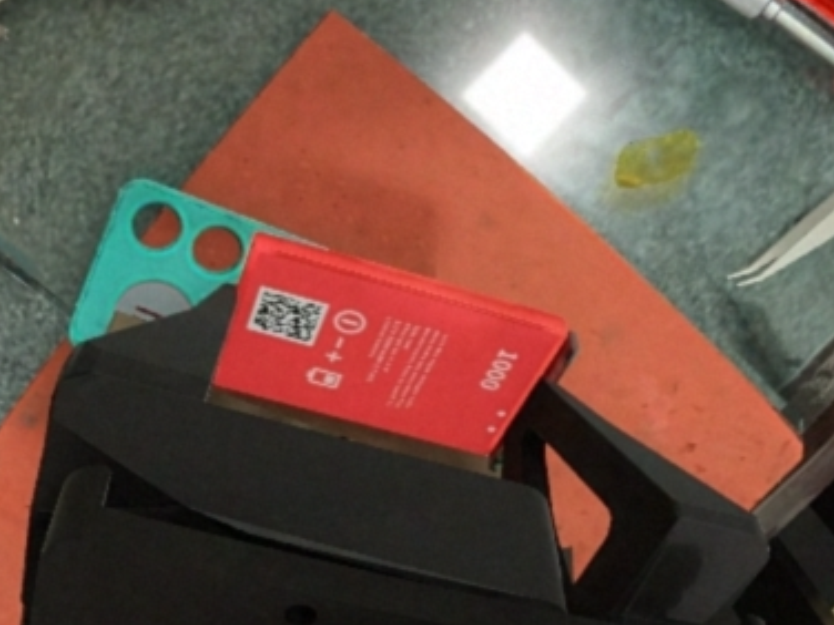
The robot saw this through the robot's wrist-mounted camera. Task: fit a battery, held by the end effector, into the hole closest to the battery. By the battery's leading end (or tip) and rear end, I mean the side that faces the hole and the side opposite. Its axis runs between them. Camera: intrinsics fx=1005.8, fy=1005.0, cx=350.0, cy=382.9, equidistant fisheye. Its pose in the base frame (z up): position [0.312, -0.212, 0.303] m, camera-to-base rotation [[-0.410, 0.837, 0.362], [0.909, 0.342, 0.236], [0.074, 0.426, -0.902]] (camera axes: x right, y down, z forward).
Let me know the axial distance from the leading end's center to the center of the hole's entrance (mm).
4.4
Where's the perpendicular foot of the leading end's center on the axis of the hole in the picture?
(320, 423)
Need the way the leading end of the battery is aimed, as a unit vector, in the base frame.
[0.92, 0.11, -0.37]
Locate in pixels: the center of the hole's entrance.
(312, 436)
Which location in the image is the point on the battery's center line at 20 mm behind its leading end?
(385, 360)
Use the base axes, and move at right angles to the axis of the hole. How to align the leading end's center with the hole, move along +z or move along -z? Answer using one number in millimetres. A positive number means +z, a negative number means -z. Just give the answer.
5.7
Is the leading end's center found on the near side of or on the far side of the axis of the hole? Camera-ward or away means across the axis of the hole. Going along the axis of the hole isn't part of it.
Far side
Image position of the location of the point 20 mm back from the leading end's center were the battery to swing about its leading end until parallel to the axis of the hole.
(395, 355)
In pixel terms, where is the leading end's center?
(356, 419)
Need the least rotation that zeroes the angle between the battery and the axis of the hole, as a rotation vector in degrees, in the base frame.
[-2, -7, -6]
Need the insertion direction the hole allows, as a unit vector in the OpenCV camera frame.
[-0.42, 0.70, 0.58]
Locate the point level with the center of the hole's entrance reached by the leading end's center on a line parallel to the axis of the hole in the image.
(348, 432)
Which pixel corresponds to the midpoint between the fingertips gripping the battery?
(377, 351)
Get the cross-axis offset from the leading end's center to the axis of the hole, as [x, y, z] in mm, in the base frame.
[1.5, -8.6, 5.7]
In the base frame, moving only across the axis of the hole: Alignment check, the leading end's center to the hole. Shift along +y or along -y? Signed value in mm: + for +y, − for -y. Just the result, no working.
-8.6
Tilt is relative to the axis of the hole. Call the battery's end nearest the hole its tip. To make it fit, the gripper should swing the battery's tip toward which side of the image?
Left
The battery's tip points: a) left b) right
b
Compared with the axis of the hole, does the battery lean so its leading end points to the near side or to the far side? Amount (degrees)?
9° to the far side
